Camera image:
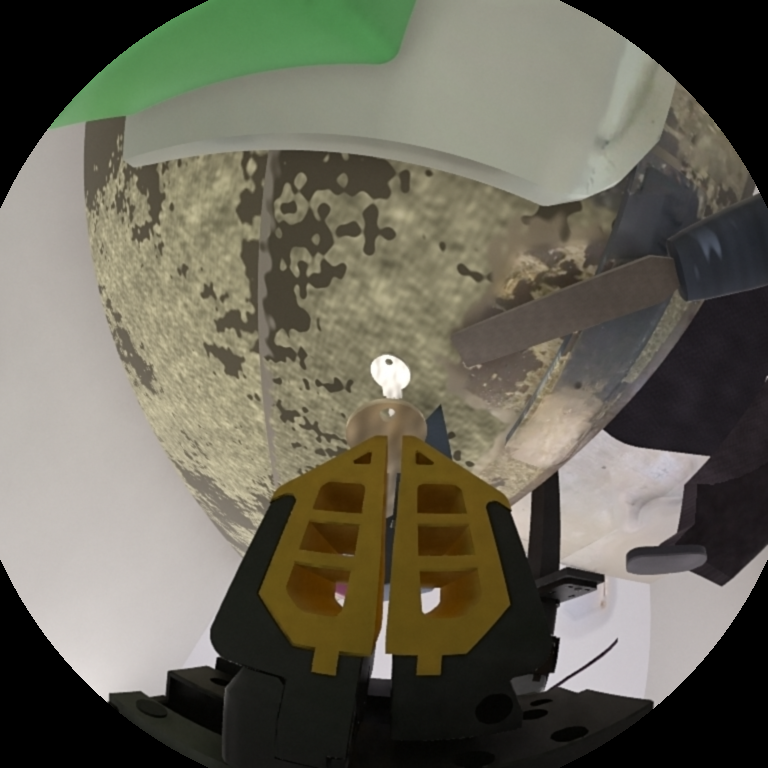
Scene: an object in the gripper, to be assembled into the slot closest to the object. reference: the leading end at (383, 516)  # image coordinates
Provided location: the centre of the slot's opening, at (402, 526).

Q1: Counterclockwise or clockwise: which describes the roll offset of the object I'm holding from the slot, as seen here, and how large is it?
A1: Counterclockwise, 22°.
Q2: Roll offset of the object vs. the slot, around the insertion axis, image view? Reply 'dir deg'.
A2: ccw 22
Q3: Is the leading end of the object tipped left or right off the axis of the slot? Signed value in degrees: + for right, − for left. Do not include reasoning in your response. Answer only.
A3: 1
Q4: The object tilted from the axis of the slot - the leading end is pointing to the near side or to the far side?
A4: near side
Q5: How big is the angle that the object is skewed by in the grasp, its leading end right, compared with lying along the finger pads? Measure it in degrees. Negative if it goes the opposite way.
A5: -1
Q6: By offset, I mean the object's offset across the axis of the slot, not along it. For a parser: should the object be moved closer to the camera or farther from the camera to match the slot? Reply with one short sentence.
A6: It should be moved closer to the camera.
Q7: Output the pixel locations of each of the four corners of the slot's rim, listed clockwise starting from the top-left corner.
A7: (392, 519), (415, 526), (413, 534), (389, 527)
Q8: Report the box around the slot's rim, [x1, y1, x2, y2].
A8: [389, 519, 415, 534]
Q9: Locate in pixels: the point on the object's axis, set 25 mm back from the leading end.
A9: (384, 481)
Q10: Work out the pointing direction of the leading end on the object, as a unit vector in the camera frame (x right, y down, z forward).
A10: [-0.02, 0.84, 0.54]
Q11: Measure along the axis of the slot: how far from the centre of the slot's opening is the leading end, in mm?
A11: 2.1 mm
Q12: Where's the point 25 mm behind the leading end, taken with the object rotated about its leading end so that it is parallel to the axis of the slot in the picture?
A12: (385, 486)
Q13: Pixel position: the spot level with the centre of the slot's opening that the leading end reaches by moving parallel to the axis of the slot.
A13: (383, 518)
